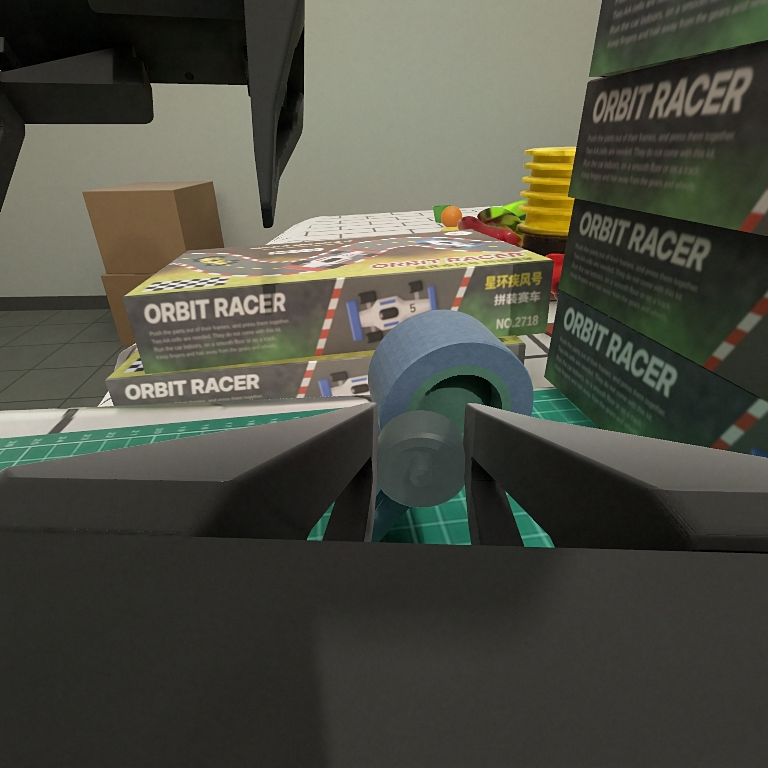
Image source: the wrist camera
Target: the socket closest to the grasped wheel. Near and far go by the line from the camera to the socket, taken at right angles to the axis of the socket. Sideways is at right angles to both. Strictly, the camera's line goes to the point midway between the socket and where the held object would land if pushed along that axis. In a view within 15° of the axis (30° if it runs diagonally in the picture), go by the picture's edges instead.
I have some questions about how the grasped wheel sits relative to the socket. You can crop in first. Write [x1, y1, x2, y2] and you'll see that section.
[260, 320, 530, 590]
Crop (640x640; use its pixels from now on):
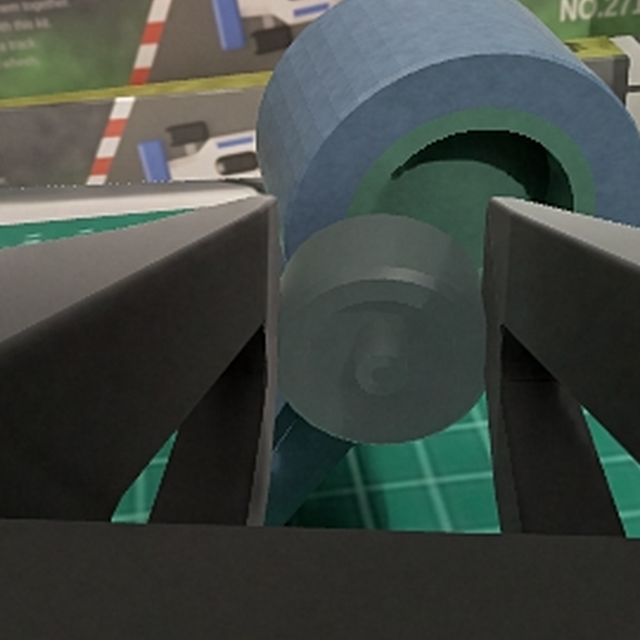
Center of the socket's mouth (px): [471, 225]
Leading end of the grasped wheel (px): [380, 298]
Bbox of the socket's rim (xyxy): [367, 129, 573, 313]
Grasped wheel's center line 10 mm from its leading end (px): [381, 358]
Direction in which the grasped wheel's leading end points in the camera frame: [0.06, -0.45, 0.89]
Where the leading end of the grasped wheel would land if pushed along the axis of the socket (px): [361, 251]
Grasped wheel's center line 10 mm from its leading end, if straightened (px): [404, 358]
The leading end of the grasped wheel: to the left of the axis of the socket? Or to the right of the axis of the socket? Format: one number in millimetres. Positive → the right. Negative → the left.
-12.2
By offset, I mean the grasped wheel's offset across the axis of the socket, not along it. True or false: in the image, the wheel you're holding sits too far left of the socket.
True
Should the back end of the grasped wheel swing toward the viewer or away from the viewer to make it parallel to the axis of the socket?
Away
